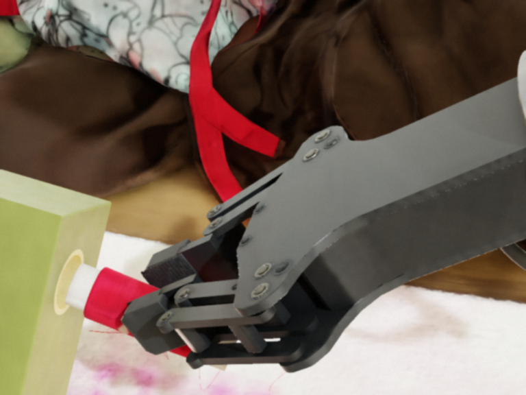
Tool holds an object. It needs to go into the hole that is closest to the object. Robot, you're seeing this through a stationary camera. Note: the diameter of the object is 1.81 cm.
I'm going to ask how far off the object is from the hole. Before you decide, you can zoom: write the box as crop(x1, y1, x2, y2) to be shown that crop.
crop(20, 135, 280, 395)
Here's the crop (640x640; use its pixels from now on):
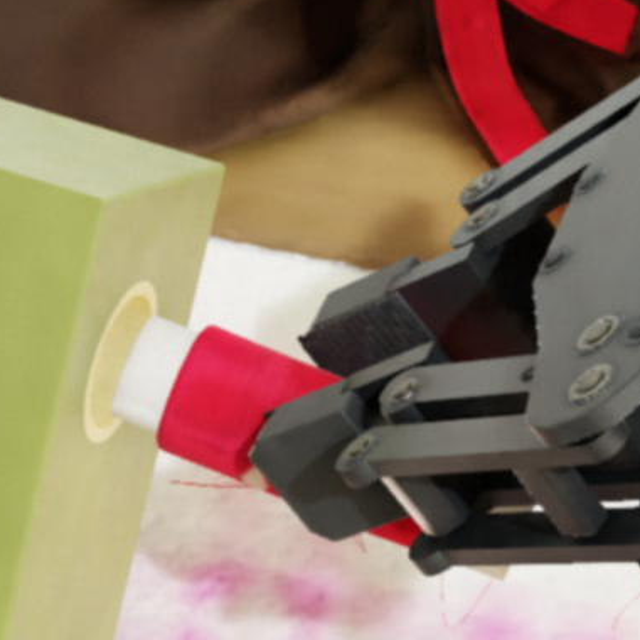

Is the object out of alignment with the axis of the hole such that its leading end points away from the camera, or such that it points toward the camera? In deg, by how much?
Toward, 10°

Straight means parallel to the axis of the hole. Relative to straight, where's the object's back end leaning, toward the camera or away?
It's leaning away from the camera.

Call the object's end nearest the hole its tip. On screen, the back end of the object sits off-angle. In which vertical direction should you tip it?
Up

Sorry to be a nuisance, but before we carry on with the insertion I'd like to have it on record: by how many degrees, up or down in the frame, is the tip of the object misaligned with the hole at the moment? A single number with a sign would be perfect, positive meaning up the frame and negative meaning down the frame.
+5°

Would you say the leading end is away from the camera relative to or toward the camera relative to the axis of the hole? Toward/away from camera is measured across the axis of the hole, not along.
Toward

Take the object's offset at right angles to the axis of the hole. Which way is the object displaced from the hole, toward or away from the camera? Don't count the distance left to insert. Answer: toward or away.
toward

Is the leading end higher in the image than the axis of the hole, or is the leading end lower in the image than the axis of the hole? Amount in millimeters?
Higher, 0.1 mm

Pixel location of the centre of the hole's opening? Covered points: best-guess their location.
[121, 361]

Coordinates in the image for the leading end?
[132, 364]

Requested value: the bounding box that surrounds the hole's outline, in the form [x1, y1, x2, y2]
[90, 294, 151, 428]

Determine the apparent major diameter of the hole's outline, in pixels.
140 px

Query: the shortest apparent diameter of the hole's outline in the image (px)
44 px

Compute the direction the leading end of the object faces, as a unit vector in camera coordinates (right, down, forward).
[-0.93, -0.37, 0.01]

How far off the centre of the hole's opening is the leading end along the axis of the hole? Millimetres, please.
2.2 mm

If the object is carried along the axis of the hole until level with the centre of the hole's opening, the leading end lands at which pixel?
[117, 360]
